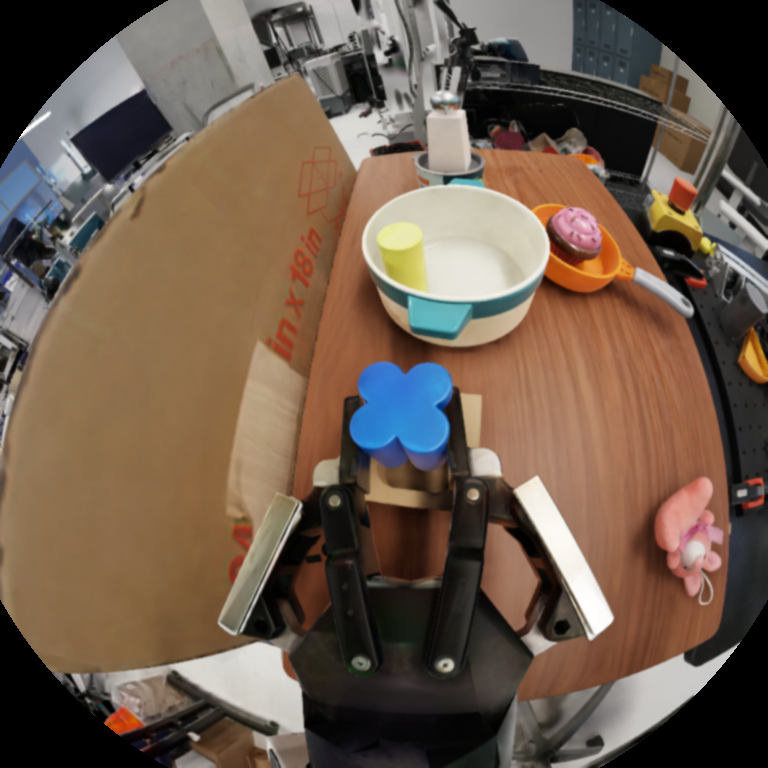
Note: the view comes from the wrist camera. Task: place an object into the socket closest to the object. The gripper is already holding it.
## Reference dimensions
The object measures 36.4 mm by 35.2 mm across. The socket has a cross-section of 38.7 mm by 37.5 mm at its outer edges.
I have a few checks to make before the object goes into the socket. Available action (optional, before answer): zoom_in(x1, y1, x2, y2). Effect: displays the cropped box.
zoom_in(330, 360, 500, 530)
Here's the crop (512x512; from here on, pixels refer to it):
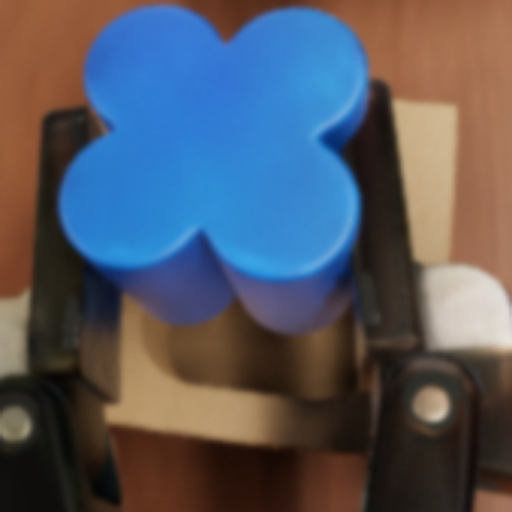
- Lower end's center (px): [247, 223]
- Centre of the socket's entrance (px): [267, 277]
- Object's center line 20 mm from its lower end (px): [233, 184]
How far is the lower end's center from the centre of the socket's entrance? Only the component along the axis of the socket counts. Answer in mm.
Unclear from nearly end-on: about 0 to 15 mm. A side view would help.
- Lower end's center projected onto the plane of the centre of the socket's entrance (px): [250, 229]
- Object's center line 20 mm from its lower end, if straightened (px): [233, 187]
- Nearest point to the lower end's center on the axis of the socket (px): [265, 272]
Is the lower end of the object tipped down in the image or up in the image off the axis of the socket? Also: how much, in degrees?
Down, 1°
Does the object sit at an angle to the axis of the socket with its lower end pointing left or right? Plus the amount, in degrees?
0°
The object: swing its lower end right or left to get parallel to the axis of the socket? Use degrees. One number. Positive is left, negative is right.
0
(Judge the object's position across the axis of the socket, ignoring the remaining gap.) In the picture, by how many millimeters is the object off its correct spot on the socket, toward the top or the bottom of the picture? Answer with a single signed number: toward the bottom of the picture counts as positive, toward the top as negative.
-8.2 mm
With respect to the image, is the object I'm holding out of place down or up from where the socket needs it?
up
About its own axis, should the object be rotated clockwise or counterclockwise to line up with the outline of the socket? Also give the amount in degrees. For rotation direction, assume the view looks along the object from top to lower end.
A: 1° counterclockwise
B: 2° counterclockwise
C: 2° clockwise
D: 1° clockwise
C
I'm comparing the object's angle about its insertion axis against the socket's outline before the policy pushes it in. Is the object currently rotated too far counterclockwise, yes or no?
Yes.
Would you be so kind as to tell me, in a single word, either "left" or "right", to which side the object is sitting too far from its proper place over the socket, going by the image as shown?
left
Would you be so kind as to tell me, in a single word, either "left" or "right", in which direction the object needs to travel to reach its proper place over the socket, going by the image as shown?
right
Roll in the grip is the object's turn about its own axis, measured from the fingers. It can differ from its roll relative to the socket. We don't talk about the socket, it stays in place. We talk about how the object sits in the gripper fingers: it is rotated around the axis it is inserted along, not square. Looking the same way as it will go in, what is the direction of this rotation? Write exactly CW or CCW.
CW
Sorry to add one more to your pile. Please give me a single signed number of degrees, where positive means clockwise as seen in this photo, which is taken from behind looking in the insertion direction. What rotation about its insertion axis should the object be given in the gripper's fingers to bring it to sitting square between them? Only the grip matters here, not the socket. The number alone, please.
-9
